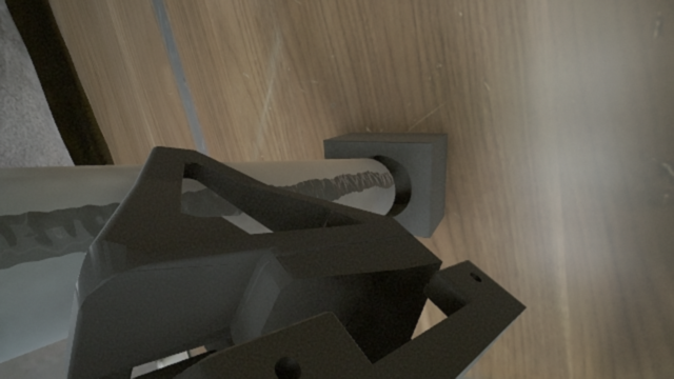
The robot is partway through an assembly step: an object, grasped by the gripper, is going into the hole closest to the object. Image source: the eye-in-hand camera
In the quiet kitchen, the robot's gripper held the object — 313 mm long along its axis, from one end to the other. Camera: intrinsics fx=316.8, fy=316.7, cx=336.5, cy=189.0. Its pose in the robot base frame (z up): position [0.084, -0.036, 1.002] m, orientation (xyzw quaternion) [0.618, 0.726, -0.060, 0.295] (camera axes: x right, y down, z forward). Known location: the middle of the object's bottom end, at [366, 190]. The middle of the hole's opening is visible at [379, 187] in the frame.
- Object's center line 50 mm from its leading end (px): [326, 198]
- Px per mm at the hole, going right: 1.3
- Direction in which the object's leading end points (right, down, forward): [0.55, -0.09, 0.83]
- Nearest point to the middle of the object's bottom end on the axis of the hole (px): [376, 189]
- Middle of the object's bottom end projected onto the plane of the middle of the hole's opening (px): [368, 188]
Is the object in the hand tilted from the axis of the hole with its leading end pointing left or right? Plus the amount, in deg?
Right, 4°
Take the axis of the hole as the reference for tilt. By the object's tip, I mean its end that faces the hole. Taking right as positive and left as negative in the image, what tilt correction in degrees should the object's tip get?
-4°
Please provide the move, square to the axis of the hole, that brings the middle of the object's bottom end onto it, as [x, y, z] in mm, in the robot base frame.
[-2.5, 7.9, 0.0]
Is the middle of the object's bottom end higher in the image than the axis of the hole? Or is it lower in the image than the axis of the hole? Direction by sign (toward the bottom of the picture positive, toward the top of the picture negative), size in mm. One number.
2
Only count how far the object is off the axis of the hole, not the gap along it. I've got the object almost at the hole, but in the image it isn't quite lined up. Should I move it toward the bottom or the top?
top
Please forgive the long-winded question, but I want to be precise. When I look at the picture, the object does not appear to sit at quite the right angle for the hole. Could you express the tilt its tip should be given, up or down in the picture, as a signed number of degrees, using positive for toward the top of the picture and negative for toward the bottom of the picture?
+10°
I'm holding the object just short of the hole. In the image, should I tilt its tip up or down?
Up
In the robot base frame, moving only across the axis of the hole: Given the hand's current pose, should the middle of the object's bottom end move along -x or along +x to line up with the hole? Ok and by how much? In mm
-x, 3 mm
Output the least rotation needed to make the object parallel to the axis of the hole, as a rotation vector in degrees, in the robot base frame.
[-5, 10, 0]
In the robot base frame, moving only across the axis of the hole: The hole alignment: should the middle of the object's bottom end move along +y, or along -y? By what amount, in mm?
+y, 8 mm
